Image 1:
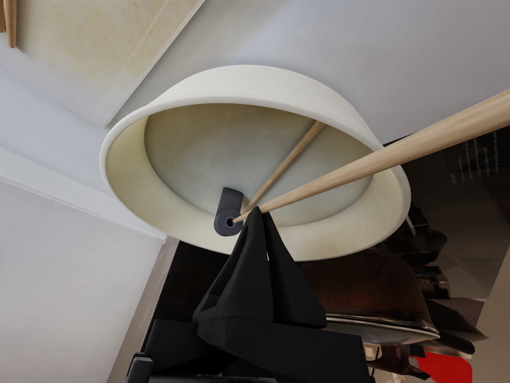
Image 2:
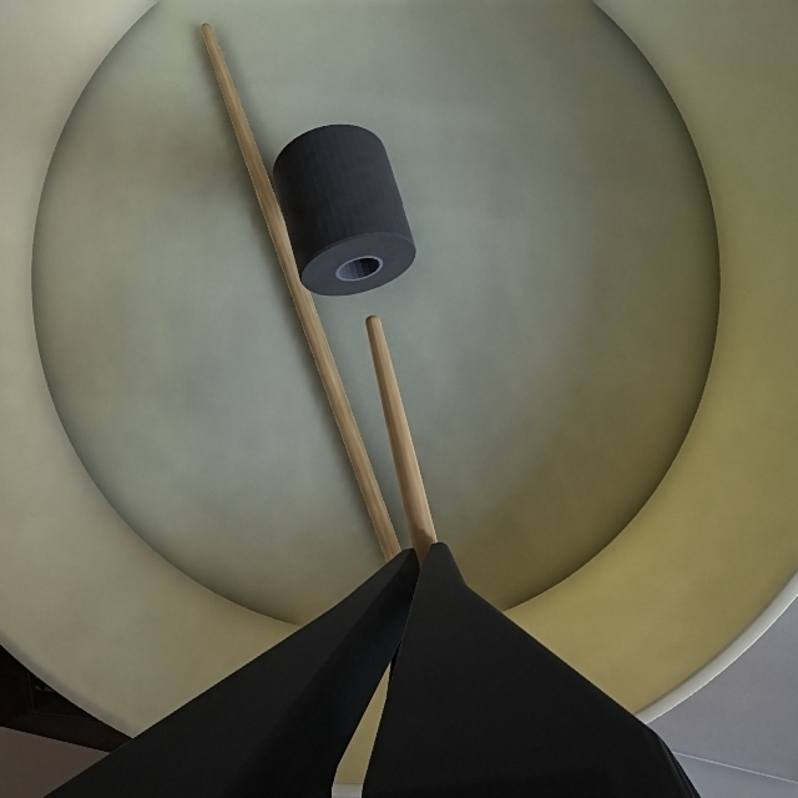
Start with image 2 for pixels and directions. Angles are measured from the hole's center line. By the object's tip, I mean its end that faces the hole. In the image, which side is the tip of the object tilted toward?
Right
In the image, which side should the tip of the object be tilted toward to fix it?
Left
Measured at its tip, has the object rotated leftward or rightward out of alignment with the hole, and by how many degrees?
Rightward, 3°
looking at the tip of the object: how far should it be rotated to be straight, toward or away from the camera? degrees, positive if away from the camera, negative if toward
+3°
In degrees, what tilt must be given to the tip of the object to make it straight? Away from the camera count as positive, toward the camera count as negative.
+3°
